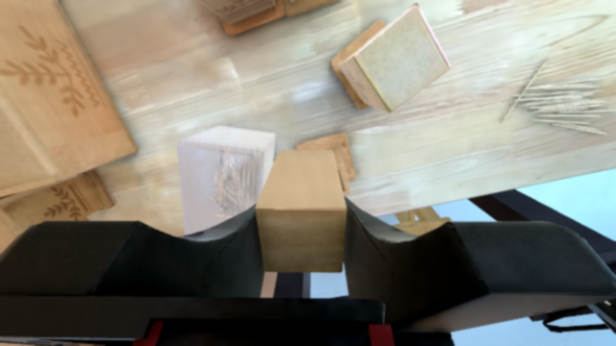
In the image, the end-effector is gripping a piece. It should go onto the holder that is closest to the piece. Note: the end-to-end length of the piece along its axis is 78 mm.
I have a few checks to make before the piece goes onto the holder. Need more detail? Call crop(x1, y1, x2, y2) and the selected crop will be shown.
crop(230, 90, 390, 250)
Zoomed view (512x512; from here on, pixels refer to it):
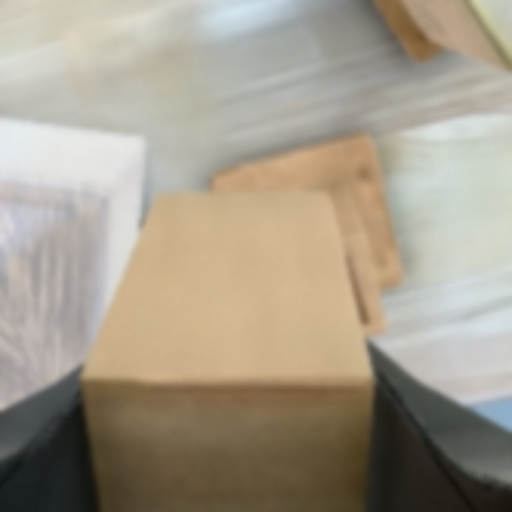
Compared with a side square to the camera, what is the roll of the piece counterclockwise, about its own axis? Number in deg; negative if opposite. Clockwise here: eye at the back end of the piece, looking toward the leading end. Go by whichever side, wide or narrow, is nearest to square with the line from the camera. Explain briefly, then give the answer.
Across its leading end, its midline runs from (161, 271) to (327, 270)
Square to the camera, that would run from (160, 266) to (327, 275)
So it's rolled about 4° counterclockwise
So: +4
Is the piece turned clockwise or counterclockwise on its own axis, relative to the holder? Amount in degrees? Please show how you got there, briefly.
Across its leading end, its midline runs from (161, 271) to (327, 270)
Matched to the holder, that would run from (165, 290) to (325, 250)
So it's rolled about 15° clockwise
So: Clockwise, 15°
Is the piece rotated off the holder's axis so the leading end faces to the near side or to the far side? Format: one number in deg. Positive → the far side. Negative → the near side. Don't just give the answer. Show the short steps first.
Leading end at (244, 270)
50 mm back along its center line: (237, 386)
If it were straight, that would be at (237, 373)
The difference has a component of 13.1 px to the far side
At about 4.58 px/mm, that's 13.1 / 4.58 = 2.9 mm
Its back end leans asin(2.9 / 50) = 3° that way, so its leading end points to the near side
So: -3
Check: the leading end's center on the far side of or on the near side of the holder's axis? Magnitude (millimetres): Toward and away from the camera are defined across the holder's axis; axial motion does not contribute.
Near side, 12.7 mm
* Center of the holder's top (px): (320, 298)
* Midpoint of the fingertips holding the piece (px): (239, 325)
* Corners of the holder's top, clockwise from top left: (247, 261), (365, 231), (389, 334), (278, 360)
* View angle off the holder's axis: 25°
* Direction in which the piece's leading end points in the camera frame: [0.02, -0.43, 0.90]
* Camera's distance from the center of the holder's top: 19.1 cm
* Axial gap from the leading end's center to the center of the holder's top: 7.7 mm
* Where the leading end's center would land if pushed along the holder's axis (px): (244, 259)
